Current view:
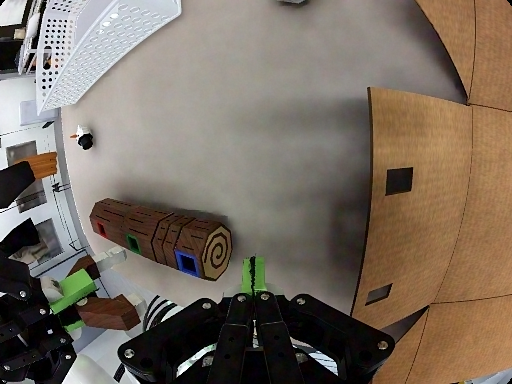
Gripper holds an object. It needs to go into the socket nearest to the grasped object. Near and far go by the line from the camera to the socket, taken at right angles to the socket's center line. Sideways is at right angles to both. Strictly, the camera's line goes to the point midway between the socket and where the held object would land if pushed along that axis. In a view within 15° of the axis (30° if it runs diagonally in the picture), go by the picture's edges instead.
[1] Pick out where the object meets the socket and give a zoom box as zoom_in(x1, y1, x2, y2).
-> zoom_in(70, 220, 170, 320)
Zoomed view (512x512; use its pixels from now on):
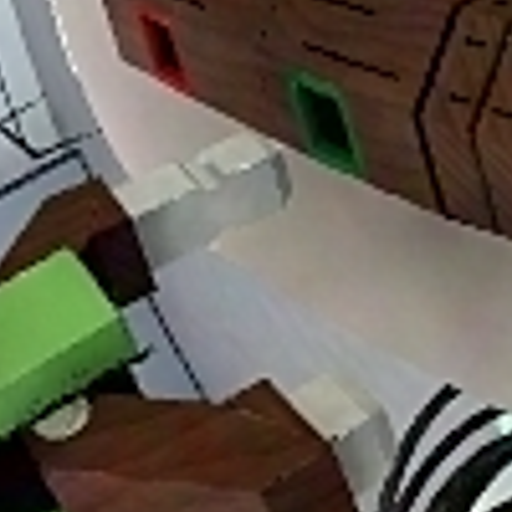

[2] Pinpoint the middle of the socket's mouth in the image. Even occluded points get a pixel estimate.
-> (324, 124)

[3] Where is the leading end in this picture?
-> (278, 163)

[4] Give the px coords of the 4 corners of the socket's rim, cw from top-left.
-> (294, 84), (336, 100), (355, 165), (313, 147)

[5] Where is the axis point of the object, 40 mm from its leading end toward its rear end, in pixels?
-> (100, 244)

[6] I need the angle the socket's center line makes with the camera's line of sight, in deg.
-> 64°

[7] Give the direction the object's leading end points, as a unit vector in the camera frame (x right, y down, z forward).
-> [0.52, -0.24, 0.82]

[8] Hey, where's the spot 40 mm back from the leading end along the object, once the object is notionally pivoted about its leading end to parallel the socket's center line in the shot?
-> (114, 263)

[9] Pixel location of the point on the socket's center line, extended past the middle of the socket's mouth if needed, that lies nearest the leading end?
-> (284, 148)

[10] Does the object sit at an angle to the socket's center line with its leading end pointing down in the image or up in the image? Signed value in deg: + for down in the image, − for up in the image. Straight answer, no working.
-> 6

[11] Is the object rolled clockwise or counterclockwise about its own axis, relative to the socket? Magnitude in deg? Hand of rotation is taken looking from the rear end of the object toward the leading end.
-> Unclear from this view: somewhere between 30° clockwise and 8° counterclockwise. A closer look or another angle would help.

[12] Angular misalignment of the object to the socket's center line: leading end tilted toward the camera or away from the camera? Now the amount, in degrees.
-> toward, 6°

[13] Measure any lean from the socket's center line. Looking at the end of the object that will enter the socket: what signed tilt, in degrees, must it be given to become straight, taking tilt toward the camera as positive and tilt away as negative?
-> -6°

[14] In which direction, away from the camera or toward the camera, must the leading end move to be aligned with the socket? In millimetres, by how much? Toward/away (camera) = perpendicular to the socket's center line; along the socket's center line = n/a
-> Hard to tell from this view: somewhere between 9.0 mm toward and 2.0 mm away. I'd look again from closer, or from another side.
